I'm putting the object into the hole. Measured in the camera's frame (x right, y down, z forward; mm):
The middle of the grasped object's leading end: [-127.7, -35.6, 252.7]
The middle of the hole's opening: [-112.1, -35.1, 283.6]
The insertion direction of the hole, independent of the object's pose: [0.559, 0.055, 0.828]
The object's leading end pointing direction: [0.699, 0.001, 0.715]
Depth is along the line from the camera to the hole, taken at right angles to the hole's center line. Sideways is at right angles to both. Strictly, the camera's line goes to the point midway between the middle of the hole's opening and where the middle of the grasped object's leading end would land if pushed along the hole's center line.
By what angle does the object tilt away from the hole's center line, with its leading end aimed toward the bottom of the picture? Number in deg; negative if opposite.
-5
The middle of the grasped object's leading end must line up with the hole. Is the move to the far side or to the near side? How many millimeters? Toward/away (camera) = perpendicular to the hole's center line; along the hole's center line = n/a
4.6 mm to the far side
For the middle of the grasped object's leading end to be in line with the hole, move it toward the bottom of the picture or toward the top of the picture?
up
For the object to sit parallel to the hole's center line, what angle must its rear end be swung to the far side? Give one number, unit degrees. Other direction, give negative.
-10
